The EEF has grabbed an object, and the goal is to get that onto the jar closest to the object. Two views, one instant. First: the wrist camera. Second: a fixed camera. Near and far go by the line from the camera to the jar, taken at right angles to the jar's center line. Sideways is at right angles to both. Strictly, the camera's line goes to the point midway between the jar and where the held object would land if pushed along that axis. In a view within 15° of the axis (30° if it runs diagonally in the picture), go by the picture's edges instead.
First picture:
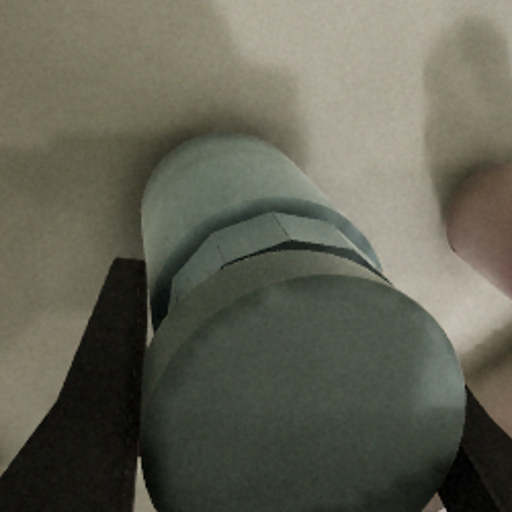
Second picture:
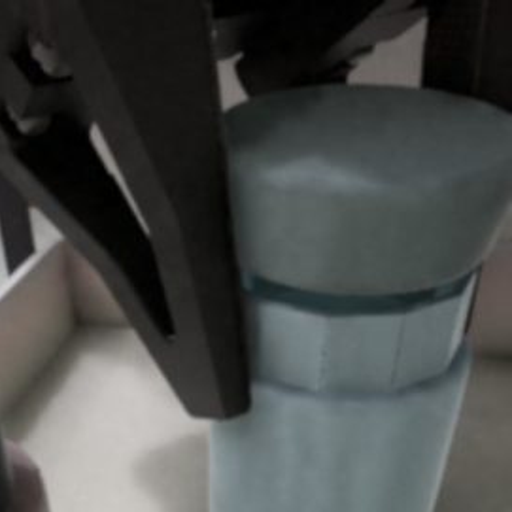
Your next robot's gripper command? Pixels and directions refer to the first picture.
Tilt the object's rear end 4 degrees left and 7 degrees away from the camera, pivoting on its leading end. Move the object 3.0 mm right and 2.1 mm toward the camera. Then push it straight on.
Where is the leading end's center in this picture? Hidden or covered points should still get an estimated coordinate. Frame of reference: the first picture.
[289, 390]
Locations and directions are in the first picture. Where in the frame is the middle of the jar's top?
[295, 354]
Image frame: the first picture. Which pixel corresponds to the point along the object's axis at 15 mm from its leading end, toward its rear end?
[319, 438]
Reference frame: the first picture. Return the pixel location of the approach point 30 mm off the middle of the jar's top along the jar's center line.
[358, 485]
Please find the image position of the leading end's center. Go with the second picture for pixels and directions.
[333, 226]
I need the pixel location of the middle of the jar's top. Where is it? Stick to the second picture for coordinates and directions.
[338, 262]
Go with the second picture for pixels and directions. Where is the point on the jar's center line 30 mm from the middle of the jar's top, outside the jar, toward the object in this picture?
[362, 55]
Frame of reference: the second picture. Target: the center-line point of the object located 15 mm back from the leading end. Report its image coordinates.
[355, 131]
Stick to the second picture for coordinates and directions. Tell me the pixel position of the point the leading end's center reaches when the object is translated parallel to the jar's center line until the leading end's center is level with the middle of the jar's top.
[330, 254]
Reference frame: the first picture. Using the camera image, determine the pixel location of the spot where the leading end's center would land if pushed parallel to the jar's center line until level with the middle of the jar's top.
[282, 373]
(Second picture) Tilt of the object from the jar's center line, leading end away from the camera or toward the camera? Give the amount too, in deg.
Away, 6 degrees
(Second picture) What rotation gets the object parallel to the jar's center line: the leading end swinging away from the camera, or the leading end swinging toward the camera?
Toward
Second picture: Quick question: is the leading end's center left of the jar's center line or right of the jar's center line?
Left
